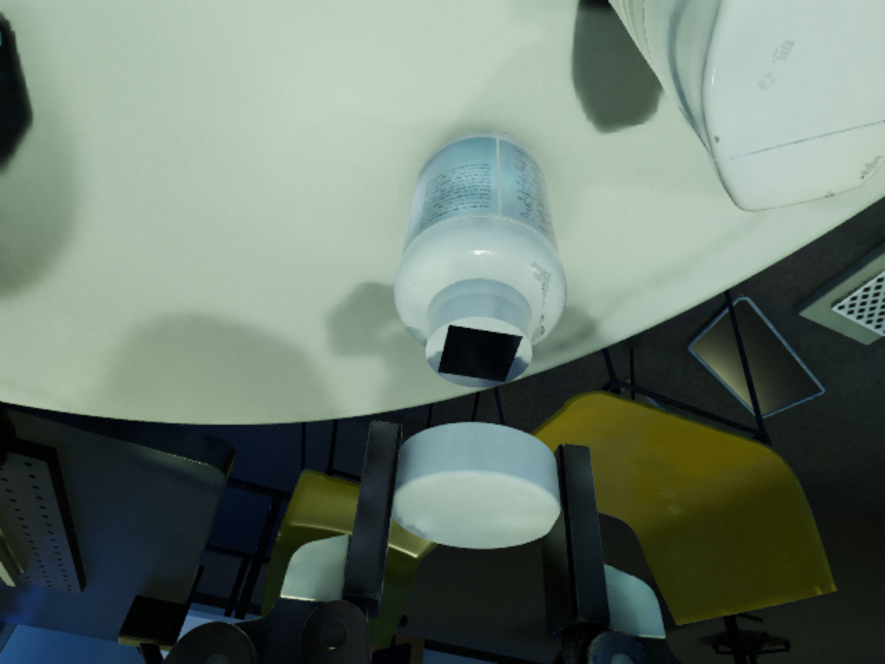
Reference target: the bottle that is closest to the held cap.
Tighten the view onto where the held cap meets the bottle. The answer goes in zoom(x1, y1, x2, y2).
zoom(250, 260, 590, 600)
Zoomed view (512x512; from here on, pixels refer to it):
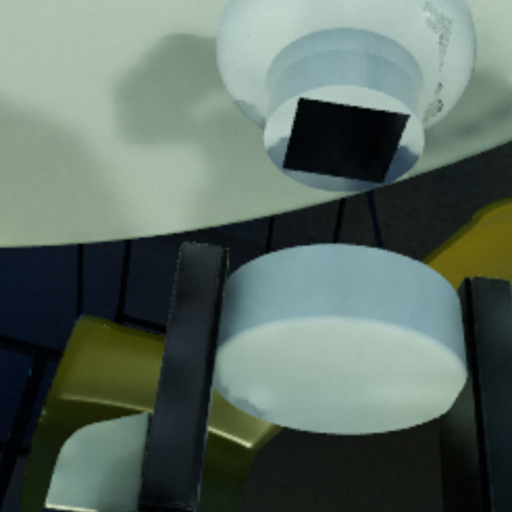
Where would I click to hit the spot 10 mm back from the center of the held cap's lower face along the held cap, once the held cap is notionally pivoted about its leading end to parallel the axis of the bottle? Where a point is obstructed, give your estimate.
(337, 371)
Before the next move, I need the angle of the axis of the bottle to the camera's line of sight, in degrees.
48.2°
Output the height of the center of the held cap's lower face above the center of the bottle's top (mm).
35 mm
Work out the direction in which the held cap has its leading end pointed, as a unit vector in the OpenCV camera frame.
[0.06, -0.71, 0.70]
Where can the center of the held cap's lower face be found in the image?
(338, 312)
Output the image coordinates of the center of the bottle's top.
(343, 142)
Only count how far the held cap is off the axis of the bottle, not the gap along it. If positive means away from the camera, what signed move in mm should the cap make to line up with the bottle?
-2 mm
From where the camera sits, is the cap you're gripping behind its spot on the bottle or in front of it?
Behind
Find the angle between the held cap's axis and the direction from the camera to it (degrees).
60.8°
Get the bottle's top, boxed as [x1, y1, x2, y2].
[263, 85, 422, 191]
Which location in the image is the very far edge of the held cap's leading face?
(337, 367)
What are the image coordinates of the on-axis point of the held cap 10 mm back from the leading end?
(337, 371)
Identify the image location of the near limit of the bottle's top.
(344, 84)
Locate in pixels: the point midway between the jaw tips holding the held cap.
(339, 282)
